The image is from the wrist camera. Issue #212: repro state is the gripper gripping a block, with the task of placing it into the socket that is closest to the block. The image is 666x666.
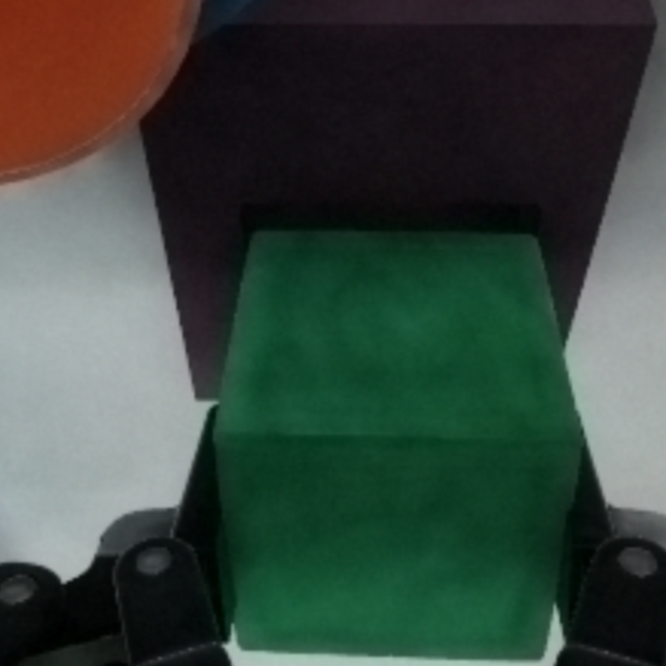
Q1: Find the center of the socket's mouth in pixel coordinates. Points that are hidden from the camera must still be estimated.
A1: (386, 298)
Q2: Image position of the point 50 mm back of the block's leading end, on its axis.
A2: (390, 539)
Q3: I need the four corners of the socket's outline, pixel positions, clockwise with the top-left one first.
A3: (238, 201), (544, 204), (506, 377), (258, 374)
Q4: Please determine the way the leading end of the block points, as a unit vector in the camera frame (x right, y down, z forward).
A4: [0.05, -0.55, 0.83]
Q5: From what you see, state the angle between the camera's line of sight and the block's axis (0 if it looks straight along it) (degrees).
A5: 40°
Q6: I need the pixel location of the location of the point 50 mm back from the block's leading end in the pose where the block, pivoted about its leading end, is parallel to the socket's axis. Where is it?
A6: (396, 582)
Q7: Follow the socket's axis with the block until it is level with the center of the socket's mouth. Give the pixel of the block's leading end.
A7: (389, 299)
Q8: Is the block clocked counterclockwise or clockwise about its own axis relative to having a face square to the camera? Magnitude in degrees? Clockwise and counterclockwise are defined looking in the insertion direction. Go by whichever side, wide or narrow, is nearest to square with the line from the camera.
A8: Clockwise, 1°
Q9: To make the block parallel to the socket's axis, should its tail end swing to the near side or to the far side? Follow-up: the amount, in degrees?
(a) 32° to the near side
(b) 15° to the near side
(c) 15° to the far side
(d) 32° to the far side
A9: c
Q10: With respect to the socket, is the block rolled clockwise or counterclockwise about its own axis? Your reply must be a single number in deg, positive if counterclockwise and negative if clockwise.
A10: 1
